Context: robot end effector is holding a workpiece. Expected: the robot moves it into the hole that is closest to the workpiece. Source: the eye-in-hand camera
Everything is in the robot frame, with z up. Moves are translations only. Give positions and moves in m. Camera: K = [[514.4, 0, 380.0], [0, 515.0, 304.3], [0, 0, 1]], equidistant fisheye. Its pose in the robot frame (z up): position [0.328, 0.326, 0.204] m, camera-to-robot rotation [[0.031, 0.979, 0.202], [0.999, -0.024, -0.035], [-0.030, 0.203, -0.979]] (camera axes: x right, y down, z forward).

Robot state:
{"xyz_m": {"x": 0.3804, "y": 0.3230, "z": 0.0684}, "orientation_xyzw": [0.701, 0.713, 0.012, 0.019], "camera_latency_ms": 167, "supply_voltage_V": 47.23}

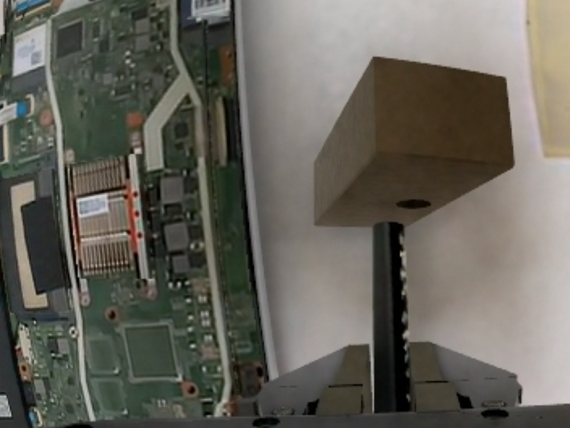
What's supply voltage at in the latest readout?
47.23 V
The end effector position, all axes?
{"x": 0.3804, "y": 0.3230, "z": 0.0684}
